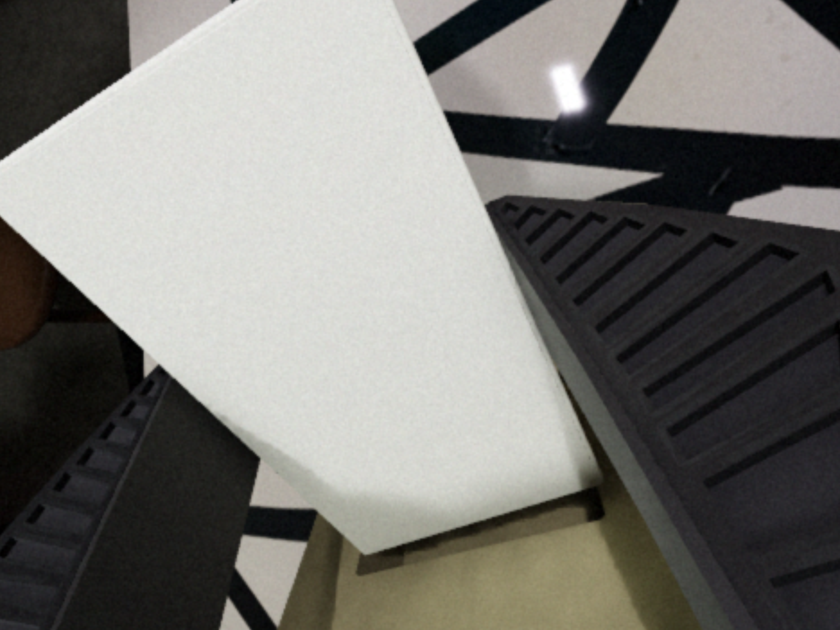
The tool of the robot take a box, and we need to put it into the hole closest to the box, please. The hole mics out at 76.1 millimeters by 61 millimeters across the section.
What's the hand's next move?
Swing the box's back end 19° away from the viewer, pivoting on its leading end. Twist it 7° clockwise, as seen from its back end. Then push it straight in.

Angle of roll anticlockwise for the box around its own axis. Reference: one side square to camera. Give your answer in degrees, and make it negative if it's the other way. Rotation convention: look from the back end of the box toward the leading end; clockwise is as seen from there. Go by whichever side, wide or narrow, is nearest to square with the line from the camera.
-15

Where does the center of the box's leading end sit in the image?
(446, 398)

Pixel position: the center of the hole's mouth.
(468, 437)

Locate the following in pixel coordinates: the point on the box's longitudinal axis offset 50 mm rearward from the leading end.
(365, 274)

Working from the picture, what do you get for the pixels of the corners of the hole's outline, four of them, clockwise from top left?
(397, 395), (551, 334), (606, 518), (354, 577)

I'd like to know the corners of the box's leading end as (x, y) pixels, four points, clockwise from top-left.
(352, 348), (505, 283), (607, 485), (363, 558)

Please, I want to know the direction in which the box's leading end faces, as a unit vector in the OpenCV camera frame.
[0.49, 0.72, 0.50]

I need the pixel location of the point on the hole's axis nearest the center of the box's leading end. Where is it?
(444, 399)
